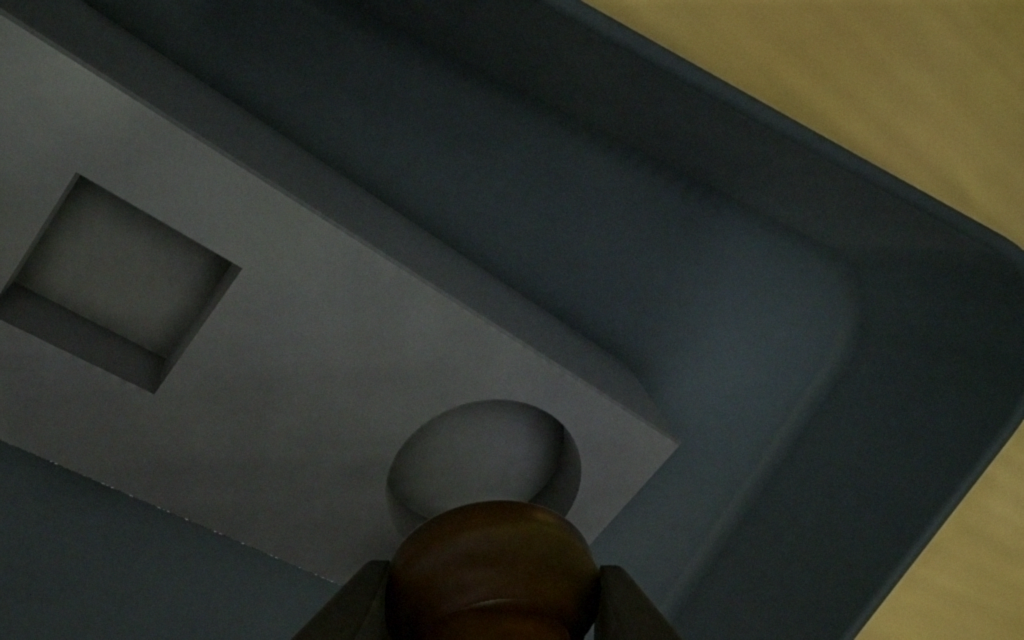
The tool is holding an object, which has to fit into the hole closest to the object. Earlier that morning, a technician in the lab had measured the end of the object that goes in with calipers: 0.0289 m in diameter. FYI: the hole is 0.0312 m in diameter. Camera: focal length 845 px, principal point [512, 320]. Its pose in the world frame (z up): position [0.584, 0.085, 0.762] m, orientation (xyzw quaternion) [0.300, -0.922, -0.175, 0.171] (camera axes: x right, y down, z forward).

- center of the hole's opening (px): [485, 485]
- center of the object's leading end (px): [489, 571]
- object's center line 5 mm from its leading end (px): [493, 601]
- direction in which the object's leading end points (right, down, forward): [-0.12, -0.55, 0.83]
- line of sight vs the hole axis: 38°
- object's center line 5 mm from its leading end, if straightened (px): [497, 597]
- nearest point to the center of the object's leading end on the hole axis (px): [510, 567]
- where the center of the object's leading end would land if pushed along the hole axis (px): [467, 488]

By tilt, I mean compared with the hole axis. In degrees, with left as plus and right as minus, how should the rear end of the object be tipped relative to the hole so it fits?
-6°

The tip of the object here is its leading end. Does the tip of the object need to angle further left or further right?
Further left

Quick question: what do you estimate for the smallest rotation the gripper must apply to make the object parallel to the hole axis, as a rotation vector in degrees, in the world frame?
[9, 1, 0]

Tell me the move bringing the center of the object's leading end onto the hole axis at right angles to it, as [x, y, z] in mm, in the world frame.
[-2.2, -1.9, 0.0]

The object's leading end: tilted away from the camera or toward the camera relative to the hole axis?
toward

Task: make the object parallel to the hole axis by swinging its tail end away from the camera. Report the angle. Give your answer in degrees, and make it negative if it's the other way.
-6
